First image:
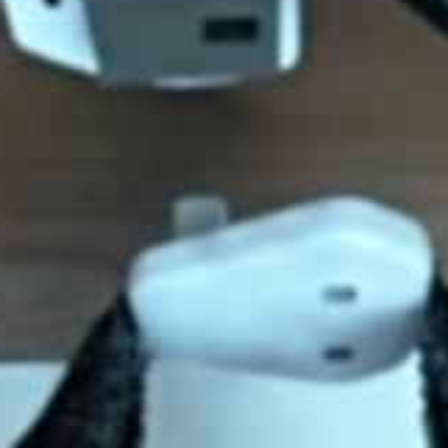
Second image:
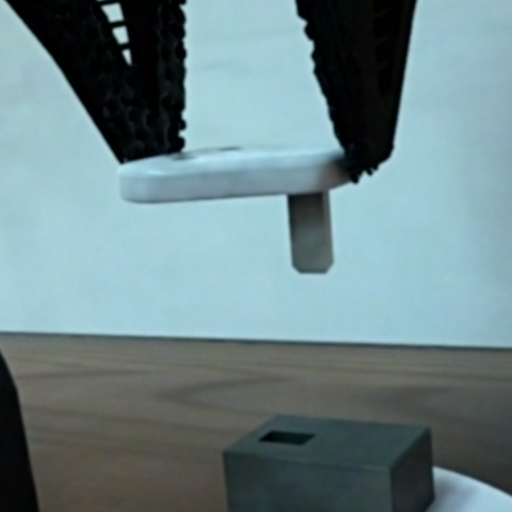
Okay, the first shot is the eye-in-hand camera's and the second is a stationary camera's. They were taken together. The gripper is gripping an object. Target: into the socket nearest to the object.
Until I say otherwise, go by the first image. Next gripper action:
Swing the object's rear end 2° to the right and 3° further from the camera, pivoting on its leading end. Roll it 3° clockwise, as seen from its rear end. Move the object 5 mm to the right and 7 mm nearer to the camera. Then guide it straight in.
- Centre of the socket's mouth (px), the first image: (230,30)
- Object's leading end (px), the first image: (201,200)
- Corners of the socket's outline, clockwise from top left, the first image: (200,18), (258,16), (259,41), (202,44)
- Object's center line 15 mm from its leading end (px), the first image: (198,274)
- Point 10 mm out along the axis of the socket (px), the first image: (231,69)
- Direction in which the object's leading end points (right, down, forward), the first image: [0.00, -0.82, 0.58]
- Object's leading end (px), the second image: (313,272)
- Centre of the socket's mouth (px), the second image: (286,437)
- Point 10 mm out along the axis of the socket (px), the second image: (282,391)
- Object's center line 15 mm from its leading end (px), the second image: (308,200)
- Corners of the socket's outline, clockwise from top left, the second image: (256,441), (271,430), (316,434), (302,445)
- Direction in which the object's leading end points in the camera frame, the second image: [0.07, 0.97, 0.22]
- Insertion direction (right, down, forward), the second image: [0.08, 0.98, 0.16]
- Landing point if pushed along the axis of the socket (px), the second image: (325,429)
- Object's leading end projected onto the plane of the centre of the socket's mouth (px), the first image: (201,56)
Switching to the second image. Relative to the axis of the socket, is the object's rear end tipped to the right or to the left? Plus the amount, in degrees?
0°
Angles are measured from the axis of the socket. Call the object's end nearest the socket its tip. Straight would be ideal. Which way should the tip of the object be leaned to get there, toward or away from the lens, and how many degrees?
Toward the lens, 3°
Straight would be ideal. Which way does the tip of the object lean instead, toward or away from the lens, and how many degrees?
Away from the lens, 3°
